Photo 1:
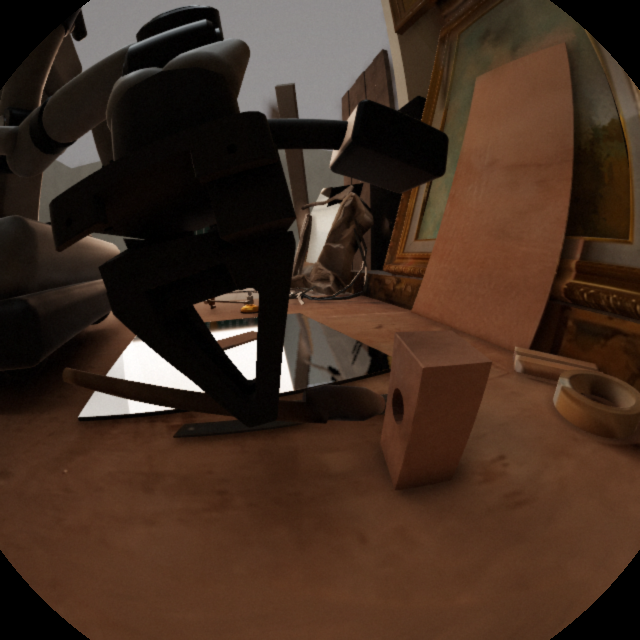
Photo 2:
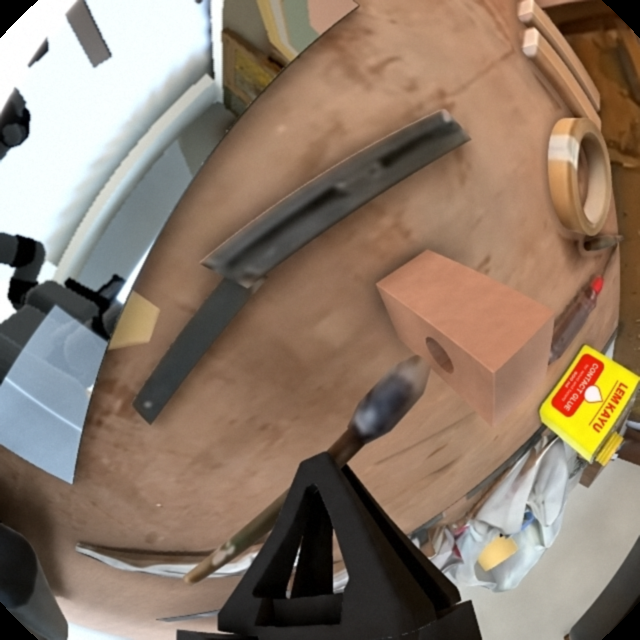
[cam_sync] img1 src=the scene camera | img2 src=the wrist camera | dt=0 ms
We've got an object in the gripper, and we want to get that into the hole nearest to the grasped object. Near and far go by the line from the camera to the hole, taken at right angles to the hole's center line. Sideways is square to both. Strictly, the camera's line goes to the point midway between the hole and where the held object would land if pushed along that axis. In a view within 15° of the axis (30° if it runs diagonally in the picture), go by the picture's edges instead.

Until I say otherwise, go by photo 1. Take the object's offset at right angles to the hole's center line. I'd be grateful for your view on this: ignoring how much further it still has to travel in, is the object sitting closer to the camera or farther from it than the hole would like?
farther
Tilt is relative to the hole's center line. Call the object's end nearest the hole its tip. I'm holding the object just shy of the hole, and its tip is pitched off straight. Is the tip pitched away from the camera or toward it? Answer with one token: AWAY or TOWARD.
AWAY
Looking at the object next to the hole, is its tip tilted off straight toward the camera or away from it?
Its tip is tilted off away from the camera.
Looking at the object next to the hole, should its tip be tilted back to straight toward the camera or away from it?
Its tip should be tilted back toward the camera.
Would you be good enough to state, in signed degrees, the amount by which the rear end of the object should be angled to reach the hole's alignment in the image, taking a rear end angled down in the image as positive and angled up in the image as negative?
+4°
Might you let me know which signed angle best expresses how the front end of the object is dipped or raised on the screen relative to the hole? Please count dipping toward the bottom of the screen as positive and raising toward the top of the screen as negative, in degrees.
+4°
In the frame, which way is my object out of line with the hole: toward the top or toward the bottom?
top
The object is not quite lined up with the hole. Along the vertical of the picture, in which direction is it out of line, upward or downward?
Upward
